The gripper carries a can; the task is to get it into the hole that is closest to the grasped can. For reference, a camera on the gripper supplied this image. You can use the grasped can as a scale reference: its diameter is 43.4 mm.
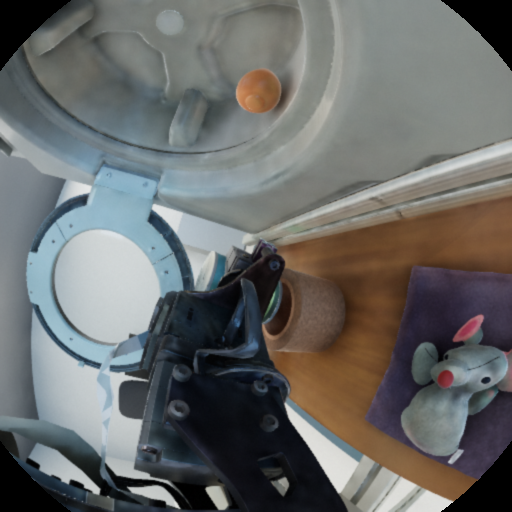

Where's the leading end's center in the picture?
x=267, y=299

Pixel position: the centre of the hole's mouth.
x=276, y=308

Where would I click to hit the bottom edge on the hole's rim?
x=270, y=335

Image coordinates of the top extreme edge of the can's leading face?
x=274, y=275

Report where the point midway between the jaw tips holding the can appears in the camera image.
x=230, y=282

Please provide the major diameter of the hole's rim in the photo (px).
54 px

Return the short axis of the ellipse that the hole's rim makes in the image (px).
27 px

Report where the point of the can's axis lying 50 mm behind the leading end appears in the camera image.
x=212, y=281

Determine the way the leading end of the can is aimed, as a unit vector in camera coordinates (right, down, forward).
[0.85, 0.36, 0.39]

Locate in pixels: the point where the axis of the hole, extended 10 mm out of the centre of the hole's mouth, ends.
x=265, y=306

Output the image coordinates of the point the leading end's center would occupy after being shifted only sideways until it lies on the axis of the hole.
x=269, y=307

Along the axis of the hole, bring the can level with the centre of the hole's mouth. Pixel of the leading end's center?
x=273, y=301

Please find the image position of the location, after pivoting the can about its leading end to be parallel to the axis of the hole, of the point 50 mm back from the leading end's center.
x=209, y=286

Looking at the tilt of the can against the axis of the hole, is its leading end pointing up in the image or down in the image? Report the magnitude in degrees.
down, 5°

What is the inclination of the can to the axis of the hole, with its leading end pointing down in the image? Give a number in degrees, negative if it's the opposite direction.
5

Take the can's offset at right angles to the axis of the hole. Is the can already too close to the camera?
No

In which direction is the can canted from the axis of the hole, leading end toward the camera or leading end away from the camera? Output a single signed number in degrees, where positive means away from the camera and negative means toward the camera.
3

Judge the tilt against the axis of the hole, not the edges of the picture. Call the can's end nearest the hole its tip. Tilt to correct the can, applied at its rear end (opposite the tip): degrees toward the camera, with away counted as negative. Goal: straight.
-3°
